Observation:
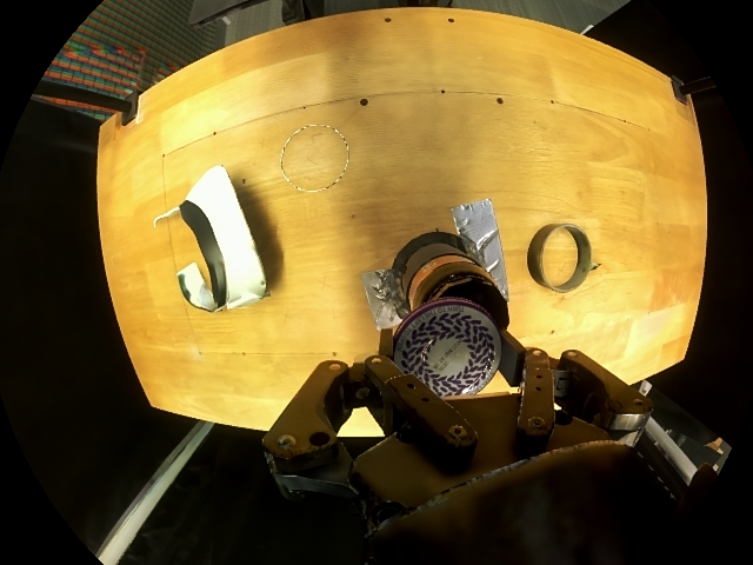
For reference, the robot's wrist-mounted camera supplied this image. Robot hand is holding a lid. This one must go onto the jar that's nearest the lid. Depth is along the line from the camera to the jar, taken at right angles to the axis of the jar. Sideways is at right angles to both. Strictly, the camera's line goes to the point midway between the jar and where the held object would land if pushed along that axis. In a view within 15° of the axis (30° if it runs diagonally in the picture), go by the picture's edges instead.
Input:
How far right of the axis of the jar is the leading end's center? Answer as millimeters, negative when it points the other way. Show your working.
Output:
Leading end at (446, 351), jar at (468, 324)
Gap along the axis ≈ 22.6 mm
Pushed straight on, it lands at (440, 335)
Its miss has a component of 30.4 px left
Scale that way ≈ 1.51 px/mm
Offset = 30.4 / 1.51 = 20.1 mm
Answer: -20.1

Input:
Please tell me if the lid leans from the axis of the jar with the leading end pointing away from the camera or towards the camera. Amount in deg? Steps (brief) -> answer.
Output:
If it were straight, the lid would be seen about 31° from end-on
It's seen about 28° from end-on
Its rear end leans 31 - 28 = 3° towards the camera, so its leading end points away from the camera
Answer: 3 deg away
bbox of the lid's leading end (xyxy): [390, 297, 499, 398]
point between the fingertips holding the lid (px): (442, 338)
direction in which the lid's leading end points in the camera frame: [0.06, -0.18, 0.98]
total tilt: 3 deg
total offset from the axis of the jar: 20.3 mm
